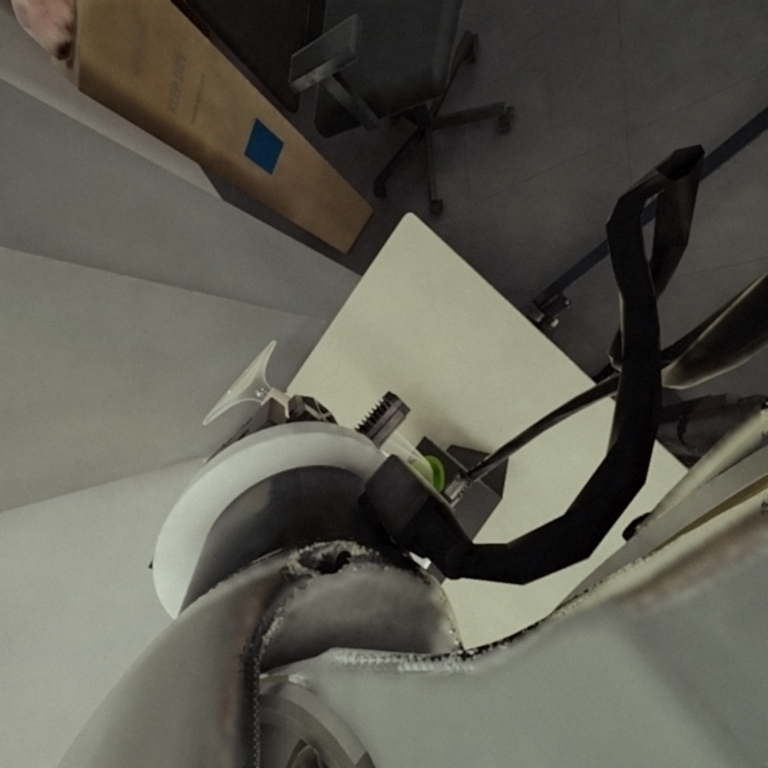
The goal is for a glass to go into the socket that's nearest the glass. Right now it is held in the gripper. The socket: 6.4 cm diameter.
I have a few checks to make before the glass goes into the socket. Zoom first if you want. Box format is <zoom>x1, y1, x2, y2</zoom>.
<zoom>120, 230, 470, 580</zoom>
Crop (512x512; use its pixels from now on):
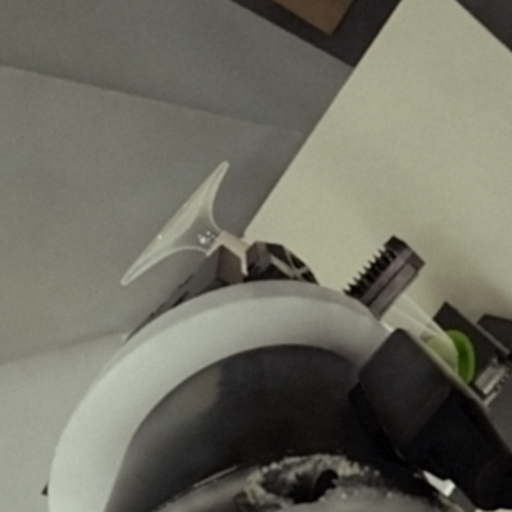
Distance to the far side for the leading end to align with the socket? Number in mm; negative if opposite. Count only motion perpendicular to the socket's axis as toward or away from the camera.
-0.7
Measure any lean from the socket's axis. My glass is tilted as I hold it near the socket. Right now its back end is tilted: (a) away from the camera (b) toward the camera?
b
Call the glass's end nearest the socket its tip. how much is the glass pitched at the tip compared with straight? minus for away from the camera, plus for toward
-10°
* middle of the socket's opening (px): [434, 378]
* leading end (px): [424, 372]
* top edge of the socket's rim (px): [455, 336]
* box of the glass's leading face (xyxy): [393, 332, 458, 418]
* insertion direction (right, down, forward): [0.77, 0.59, 0.25]
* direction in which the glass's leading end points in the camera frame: [0.70, 0.58, 0.41]
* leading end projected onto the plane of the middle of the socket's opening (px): [434, 378]
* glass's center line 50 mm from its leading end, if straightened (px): [366, 335]
